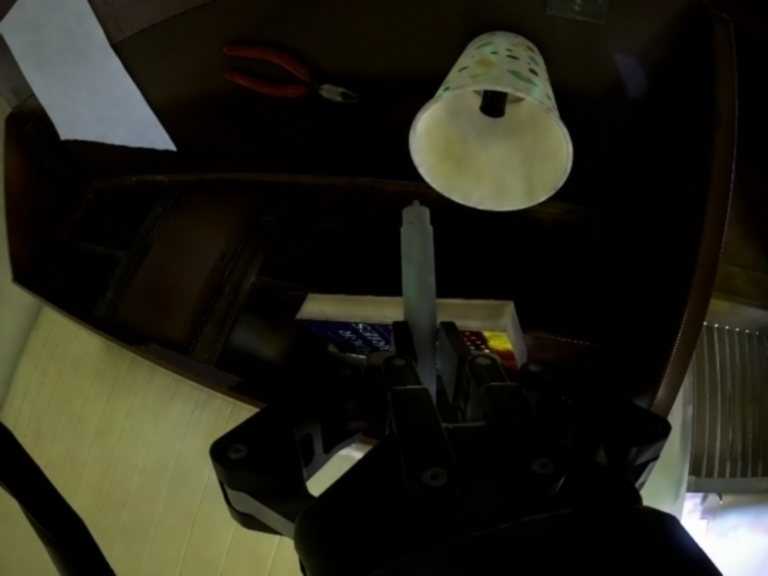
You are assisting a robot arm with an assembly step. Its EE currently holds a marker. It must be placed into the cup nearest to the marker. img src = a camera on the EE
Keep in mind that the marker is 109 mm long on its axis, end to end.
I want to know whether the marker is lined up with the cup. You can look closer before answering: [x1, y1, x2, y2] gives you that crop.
[160, 0, 600, 440]
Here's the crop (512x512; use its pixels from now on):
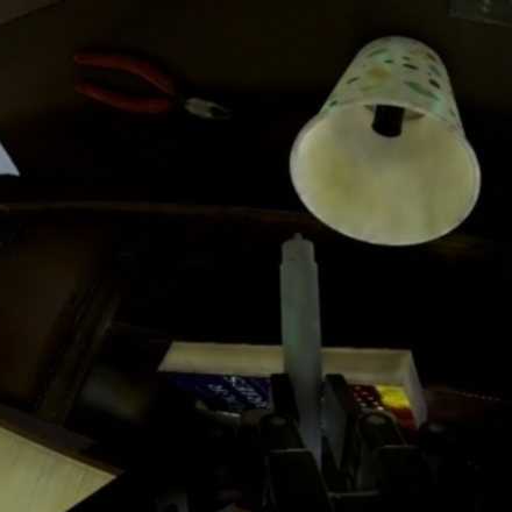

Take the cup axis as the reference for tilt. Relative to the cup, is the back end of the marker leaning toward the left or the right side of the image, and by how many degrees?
Toward the right side, 16 degrees

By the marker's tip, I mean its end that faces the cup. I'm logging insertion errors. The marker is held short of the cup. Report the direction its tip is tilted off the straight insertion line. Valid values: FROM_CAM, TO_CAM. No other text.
TO_CAM

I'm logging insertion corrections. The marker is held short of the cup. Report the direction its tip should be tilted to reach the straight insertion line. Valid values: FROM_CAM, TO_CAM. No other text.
FROM_CAM

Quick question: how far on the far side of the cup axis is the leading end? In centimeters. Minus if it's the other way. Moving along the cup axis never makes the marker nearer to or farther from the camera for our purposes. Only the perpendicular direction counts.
+1.6

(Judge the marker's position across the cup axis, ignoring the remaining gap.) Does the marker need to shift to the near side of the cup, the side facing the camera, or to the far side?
near
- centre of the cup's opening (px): (384, 182)
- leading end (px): (297, 233)
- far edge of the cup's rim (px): (365, 238)
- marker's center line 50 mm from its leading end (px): (301, 341)
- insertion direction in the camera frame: [0.28, -0.86, 0.43]
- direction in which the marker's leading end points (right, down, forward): [0.00, -0.96, 0.27]
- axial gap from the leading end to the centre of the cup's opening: 3.1 cm
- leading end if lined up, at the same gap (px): (376, 229)
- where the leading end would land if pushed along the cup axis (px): (311, 188)
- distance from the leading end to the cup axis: 3.7 cm
